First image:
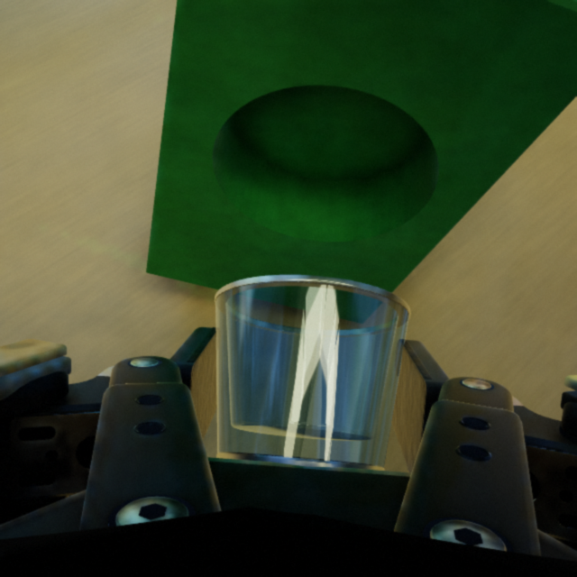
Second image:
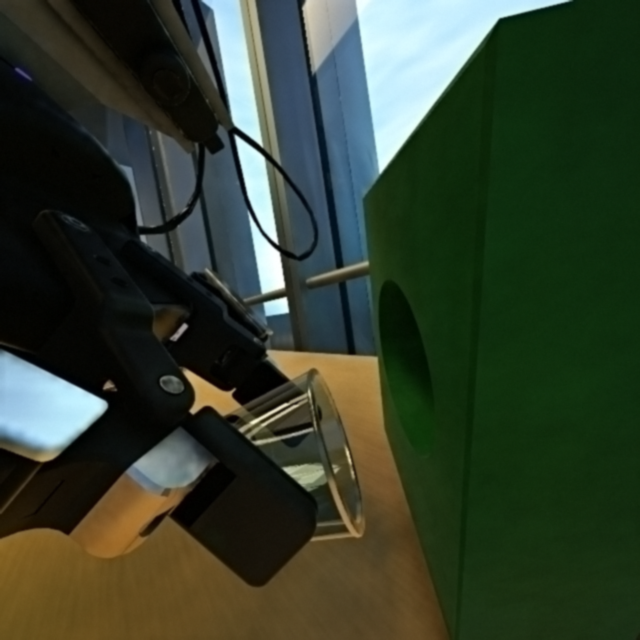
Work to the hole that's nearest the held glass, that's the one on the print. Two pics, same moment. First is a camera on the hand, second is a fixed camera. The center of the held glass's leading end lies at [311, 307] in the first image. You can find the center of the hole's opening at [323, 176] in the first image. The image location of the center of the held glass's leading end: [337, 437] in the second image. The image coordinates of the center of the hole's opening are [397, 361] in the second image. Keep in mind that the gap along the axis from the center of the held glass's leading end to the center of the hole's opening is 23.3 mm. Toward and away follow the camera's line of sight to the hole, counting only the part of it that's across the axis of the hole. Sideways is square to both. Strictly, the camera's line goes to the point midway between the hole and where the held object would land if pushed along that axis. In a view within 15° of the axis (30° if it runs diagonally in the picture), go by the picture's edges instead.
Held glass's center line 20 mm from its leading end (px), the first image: [305, 385]
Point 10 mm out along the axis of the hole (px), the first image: [319, 209]
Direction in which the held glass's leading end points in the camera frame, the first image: [0.09, -0.95, 0.31]
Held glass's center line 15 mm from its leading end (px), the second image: [297, 451]
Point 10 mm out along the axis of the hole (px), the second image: [367, 365]
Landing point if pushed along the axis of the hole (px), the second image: [407, 430]
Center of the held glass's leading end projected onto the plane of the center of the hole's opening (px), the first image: [319, 233]

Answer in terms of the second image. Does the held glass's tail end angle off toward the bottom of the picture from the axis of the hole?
Yes

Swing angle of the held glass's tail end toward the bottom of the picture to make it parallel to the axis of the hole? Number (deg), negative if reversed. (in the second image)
-12

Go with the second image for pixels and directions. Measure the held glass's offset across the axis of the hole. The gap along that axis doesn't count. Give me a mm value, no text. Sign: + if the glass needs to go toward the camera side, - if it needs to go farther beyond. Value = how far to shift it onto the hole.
9

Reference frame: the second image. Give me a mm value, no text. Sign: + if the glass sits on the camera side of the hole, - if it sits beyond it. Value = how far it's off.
-9

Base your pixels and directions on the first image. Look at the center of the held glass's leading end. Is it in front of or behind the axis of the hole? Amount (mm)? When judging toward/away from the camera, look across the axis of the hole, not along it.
Behind, 23 mm

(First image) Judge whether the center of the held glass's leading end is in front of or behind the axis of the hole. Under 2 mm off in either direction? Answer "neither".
Behind
